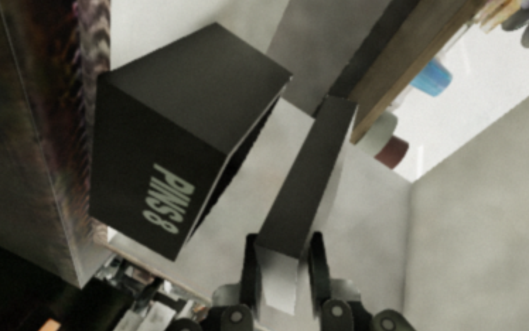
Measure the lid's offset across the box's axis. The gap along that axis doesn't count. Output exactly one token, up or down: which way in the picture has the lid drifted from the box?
down
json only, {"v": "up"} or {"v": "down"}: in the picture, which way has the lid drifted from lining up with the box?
{"v": "down"}
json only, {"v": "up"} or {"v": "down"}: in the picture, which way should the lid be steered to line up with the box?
{"v": "up"}
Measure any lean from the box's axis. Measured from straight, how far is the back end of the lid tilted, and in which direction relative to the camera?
19.4°, toward the camera
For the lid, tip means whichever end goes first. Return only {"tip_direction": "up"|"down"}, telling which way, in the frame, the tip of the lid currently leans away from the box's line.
{"tip_direction": "down"}
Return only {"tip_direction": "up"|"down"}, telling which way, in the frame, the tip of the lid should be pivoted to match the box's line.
{"tip_direction": "up"}
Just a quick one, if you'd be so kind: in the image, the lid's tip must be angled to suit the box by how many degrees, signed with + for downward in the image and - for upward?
-12.6°
